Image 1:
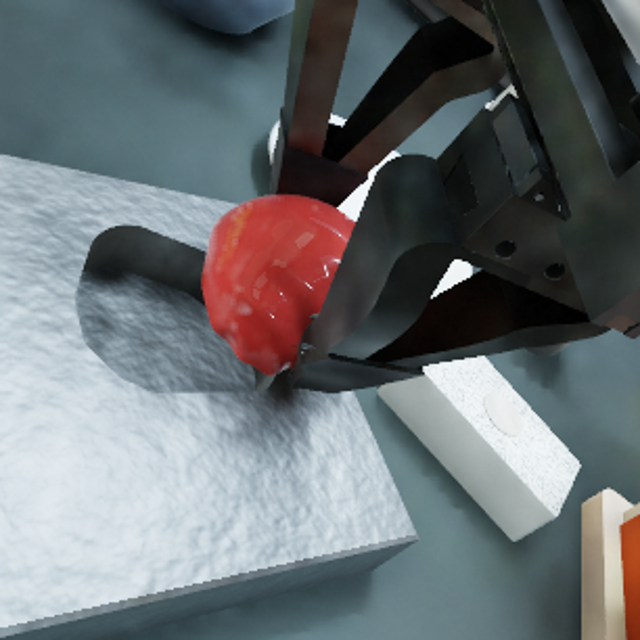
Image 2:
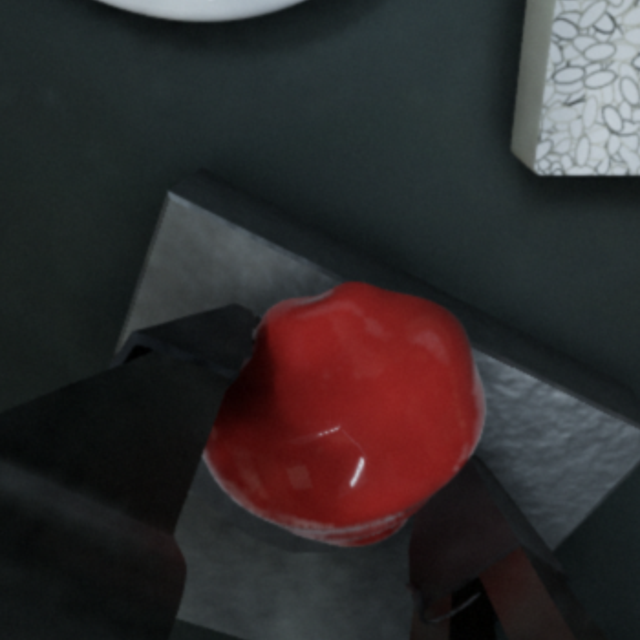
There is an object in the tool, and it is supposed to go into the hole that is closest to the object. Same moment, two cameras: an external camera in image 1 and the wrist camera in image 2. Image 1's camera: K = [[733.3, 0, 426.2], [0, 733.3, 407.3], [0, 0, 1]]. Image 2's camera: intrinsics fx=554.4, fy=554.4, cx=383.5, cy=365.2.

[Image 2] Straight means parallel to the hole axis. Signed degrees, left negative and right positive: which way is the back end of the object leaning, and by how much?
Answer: +5.8°
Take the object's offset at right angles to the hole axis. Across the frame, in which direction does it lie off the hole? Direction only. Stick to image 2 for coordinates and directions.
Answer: right
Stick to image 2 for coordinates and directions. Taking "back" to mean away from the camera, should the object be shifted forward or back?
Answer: back
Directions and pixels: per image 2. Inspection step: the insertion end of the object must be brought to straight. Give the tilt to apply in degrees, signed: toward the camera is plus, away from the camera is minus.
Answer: 2.1°
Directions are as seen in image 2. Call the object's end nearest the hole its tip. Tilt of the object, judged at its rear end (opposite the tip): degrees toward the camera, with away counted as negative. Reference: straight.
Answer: 2.1°
